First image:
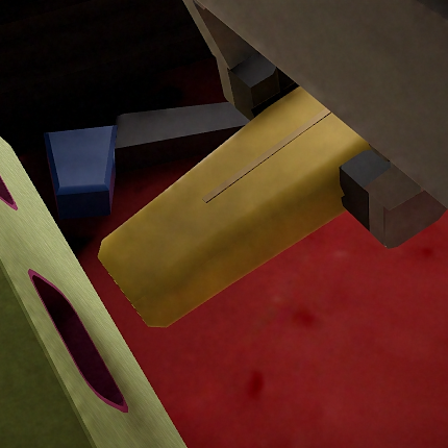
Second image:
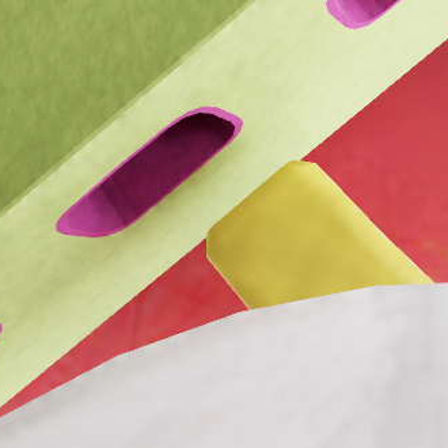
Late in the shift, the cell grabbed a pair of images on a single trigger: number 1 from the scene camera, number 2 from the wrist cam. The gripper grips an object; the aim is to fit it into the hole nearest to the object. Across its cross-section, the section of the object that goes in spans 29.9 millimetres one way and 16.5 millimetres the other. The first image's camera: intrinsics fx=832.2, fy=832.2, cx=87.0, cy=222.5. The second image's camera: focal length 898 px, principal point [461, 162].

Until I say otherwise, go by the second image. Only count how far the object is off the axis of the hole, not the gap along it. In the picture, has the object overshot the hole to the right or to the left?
It has overshot to the right.
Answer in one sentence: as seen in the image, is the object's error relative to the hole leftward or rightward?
Its error is rightward.
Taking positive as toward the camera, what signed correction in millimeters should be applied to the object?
+7.5 mm
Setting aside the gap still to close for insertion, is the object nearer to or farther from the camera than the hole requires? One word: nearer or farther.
farther
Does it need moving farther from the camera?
No.
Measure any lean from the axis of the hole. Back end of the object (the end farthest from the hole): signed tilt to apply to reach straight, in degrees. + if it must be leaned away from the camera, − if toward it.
-7°
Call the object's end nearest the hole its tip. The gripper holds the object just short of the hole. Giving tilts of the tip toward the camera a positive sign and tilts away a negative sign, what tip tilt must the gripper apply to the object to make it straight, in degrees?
-7°
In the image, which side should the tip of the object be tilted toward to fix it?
Right
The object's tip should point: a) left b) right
b
